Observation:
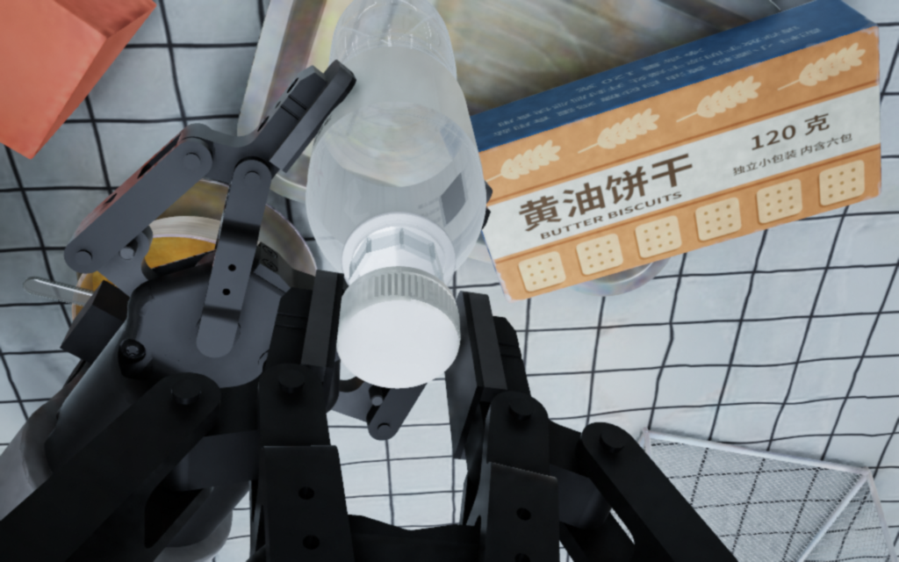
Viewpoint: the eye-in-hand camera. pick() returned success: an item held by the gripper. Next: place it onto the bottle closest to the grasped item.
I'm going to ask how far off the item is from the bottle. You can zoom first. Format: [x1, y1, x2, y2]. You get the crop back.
[320, 190, 520, 390]
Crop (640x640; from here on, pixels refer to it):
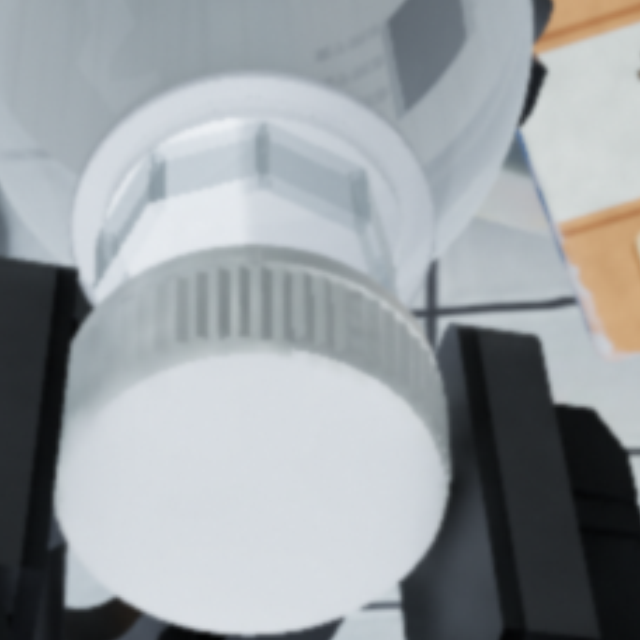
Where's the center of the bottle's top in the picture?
(246, 306)
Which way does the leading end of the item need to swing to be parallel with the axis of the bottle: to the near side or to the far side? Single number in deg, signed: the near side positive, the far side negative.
-3
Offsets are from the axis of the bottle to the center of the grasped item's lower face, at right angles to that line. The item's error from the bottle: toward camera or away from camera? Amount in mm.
Away from camera, 1.5 mm.
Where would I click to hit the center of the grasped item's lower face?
(251, 395)
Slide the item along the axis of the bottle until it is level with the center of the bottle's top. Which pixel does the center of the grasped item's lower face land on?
(248, 322)
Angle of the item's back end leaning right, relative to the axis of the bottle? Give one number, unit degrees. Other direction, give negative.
-1
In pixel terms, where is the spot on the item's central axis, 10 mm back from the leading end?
(251, 481)
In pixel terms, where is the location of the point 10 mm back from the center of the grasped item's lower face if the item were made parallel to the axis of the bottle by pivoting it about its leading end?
(253, 475)
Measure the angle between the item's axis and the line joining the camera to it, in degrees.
40
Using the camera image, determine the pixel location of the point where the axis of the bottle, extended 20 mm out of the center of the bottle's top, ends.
(251, 460)
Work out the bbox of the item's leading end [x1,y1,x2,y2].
[59, 241, 440, 535]
